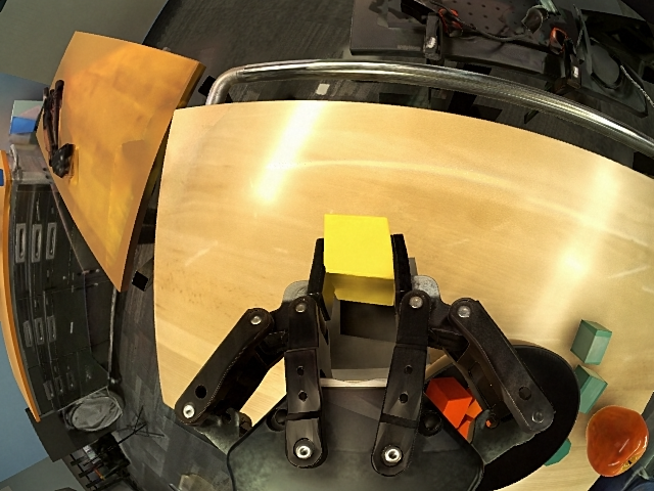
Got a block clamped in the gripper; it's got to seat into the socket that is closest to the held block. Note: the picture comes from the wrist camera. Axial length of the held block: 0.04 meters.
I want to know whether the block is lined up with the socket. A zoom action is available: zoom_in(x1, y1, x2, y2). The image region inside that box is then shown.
zoom_in(240, 180, 450, 390)
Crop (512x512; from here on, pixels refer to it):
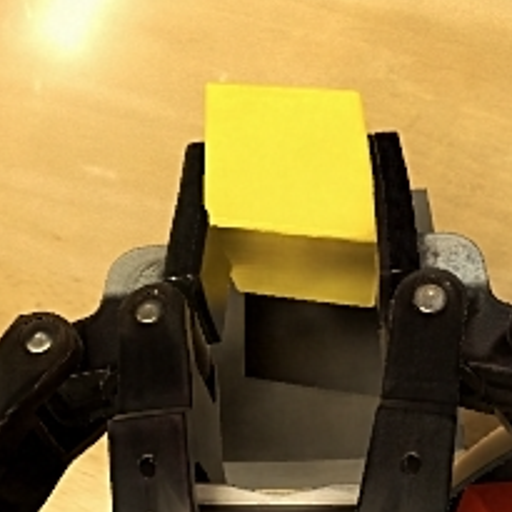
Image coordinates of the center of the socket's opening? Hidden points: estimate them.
(314, 318)
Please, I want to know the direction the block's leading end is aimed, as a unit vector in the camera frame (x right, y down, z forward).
[0.19, 0.49, 0.85]
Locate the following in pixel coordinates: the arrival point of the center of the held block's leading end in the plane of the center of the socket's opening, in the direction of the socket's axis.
(301, 248)
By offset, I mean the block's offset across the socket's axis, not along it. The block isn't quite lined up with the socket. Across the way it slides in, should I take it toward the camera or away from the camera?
toward
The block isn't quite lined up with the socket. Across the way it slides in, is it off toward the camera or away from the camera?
away
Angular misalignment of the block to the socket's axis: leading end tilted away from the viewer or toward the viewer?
Away
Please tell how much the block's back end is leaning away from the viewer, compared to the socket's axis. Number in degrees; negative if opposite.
-8.2
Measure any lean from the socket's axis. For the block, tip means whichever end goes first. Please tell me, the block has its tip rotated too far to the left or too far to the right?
Too far to the right.
